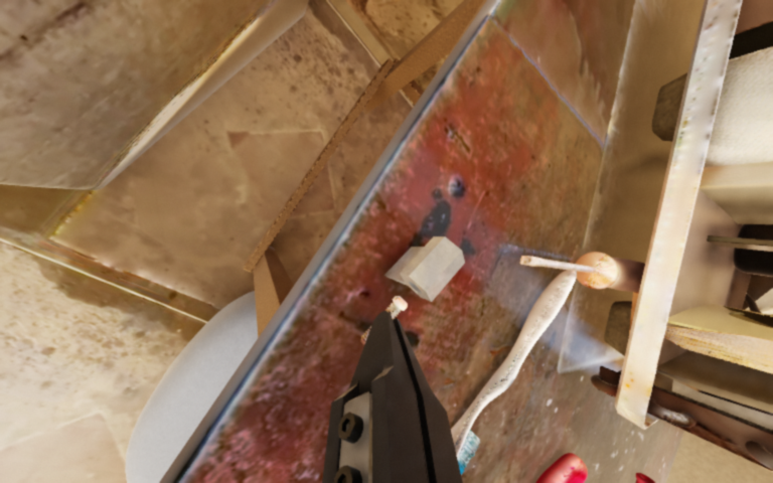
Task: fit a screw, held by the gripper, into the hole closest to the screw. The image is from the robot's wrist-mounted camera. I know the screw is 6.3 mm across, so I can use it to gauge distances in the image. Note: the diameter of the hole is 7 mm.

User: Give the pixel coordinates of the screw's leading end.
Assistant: (403, 299)
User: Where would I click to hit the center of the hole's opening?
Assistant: (415, 287)
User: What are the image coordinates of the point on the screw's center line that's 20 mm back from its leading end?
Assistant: (369, 336)
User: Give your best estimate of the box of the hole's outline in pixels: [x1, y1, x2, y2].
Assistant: [408, 281, 421, 293]
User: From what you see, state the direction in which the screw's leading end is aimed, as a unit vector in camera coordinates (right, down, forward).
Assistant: [0.67, -0.75, -0.01]
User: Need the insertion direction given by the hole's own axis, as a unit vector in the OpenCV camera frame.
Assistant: [0.68, -0.68, 0.26]
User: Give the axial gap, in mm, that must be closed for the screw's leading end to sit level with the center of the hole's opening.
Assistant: 7.4 mm
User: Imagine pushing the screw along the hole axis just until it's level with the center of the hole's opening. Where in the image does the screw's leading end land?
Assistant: (415, 285)
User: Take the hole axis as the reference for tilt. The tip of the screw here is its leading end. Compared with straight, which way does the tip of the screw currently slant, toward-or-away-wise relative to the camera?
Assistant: Toward the camera
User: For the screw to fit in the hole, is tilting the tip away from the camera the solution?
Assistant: Yes
